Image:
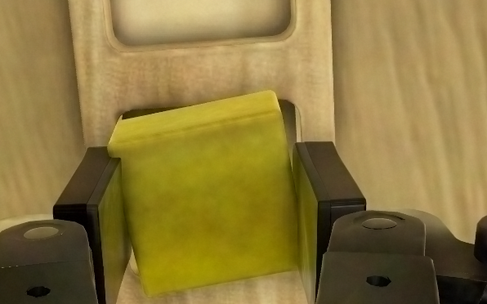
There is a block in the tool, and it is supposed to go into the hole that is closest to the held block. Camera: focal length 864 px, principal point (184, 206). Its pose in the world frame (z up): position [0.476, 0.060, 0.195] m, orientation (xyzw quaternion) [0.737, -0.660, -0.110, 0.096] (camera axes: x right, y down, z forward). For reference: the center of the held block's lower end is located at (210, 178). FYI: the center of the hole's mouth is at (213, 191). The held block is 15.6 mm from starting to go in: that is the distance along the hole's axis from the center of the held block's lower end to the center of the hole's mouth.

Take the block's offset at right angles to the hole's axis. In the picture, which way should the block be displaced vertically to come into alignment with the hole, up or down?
Down
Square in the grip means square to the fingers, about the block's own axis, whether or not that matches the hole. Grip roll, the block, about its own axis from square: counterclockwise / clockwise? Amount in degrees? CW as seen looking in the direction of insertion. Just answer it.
Counterclockwise, 10 degrees
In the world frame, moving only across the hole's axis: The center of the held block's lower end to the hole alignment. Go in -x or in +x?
-x
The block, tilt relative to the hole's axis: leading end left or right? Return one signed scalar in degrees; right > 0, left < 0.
0
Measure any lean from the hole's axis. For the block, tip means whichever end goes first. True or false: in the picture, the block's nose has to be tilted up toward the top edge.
False
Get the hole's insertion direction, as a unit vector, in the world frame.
[0.00, 0.00, -1.00]
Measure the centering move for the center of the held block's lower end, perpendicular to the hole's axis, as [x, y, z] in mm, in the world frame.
[-7.1, -1.4, 0.0]
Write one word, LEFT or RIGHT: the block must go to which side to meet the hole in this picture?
RIGHT
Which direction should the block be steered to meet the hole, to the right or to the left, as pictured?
It should be steered to the right.
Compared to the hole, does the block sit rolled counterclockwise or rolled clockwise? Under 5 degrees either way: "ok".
Counterclockwise
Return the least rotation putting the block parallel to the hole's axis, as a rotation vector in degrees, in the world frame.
[-1, 4, 0]
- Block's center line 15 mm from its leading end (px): (210, 204)
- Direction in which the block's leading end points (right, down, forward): [0.03, -0.35, 0.94]
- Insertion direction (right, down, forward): [0.04, -0.29, 0.96]
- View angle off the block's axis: 18 degrees
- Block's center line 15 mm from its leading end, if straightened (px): (209, 199)
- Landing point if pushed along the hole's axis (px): (210, 159)
